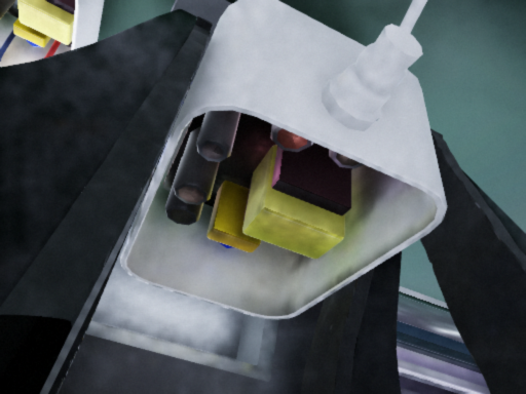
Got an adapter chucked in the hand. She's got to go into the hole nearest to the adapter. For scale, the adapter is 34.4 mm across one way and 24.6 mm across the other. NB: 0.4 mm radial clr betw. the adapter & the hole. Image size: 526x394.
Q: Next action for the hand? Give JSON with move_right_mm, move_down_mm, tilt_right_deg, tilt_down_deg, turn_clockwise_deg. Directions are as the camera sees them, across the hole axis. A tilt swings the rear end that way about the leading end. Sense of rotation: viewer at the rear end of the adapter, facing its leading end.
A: {"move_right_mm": -3.9, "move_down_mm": 6.4, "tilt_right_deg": -3, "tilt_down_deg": 7, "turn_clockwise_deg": 0}
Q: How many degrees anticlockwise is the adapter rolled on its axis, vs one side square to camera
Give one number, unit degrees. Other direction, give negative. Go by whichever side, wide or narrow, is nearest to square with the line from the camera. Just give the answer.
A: 22
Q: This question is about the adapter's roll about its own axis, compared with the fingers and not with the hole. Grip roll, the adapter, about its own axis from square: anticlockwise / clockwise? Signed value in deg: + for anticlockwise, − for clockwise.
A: 0
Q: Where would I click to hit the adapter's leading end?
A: (215, 247)
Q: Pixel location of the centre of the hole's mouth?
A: (190, 279)
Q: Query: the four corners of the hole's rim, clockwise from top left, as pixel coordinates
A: (127, 197), (278, 249), (256, 365), (78, 317)
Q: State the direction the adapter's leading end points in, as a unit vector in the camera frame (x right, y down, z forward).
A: [-0.42, 0.51, 0.75]
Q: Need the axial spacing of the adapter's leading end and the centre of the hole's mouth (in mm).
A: 3 mm
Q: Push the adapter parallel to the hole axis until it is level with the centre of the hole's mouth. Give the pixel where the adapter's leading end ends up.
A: (211, 251)
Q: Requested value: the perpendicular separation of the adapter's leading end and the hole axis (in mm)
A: 8 mm
